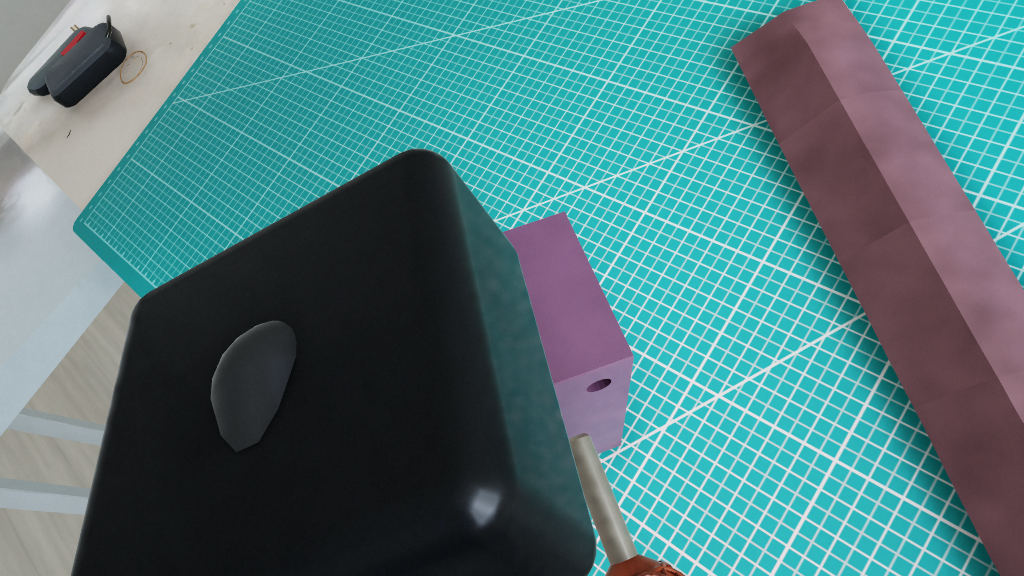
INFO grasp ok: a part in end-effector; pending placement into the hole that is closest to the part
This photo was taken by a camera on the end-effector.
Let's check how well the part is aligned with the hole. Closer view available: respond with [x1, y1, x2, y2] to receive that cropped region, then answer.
[350, 260, 650, 560]
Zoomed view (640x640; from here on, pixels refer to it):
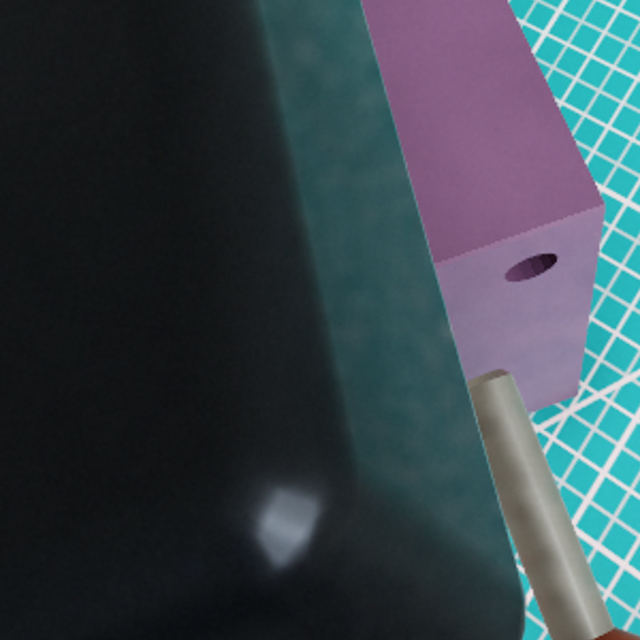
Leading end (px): (480, 377)
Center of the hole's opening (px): (531, 267)
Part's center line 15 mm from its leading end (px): (534, 511)
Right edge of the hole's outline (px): (558, 256)
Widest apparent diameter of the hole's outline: 58 px
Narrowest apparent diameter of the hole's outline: 20 px
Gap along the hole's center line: 15.9 mm
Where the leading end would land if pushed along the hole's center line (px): (430, 250)

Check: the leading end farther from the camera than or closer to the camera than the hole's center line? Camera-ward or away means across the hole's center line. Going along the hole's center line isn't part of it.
Closer

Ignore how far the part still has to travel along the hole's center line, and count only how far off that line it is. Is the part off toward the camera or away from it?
toward

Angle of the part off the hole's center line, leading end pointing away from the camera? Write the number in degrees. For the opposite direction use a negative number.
-13

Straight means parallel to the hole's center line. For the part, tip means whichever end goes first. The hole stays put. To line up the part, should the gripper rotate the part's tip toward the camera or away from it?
Rotate the tip 13° away from the camera.
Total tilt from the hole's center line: 13 degrees
